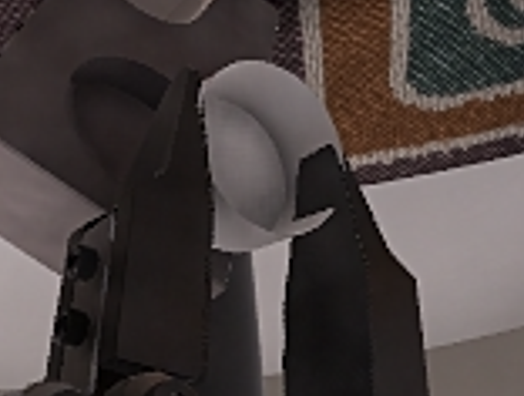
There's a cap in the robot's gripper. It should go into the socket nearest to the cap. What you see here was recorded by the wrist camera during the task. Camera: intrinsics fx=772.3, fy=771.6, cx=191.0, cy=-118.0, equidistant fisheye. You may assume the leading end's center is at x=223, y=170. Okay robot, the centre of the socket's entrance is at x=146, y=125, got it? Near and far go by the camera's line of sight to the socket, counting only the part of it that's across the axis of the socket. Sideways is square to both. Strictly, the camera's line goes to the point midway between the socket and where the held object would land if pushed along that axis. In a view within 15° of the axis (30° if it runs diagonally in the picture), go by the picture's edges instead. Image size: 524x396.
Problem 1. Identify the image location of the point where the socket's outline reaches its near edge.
x=99, y=164
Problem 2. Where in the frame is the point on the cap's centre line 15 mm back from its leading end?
x=274, y=145
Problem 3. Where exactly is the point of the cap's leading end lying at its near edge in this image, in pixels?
x=171, y=220
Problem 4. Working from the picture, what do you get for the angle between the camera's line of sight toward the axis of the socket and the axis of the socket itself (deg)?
52 degrees
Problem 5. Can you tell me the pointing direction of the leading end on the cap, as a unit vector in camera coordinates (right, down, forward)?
[-0.56, 0.55, 0.63]
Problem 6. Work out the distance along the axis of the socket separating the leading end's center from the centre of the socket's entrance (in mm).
7 mm
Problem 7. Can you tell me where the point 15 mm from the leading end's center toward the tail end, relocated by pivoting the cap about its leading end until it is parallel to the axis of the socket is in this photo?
x=273, y=124
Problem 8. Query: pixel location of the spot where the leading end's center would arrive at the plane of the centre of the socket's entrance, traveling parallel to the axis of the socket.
x=201, y=190
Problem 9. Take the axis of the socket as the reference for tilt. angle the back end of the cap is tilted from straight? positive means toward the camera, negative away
+15°
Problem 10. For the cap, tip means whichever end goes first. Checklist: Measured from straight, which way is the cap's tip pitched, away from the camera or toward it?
The tip is pitched 15° away from the camera.
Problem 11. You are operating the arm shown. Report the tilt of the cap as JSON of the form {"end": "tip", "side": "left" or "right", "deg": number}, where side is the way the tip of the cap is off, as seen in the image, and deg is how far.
{"end": "tip", "side": "left", "deg": 10}
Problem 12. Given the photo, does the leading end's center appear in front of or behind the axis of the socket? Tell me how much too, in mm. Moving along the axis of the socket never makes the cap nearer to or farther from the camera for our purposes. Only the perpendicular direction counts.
in front, 2 mm
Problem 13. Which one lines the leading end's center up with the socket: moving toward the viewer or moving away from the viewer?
away
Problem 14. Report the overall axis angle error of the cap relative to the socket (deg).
18 degrees
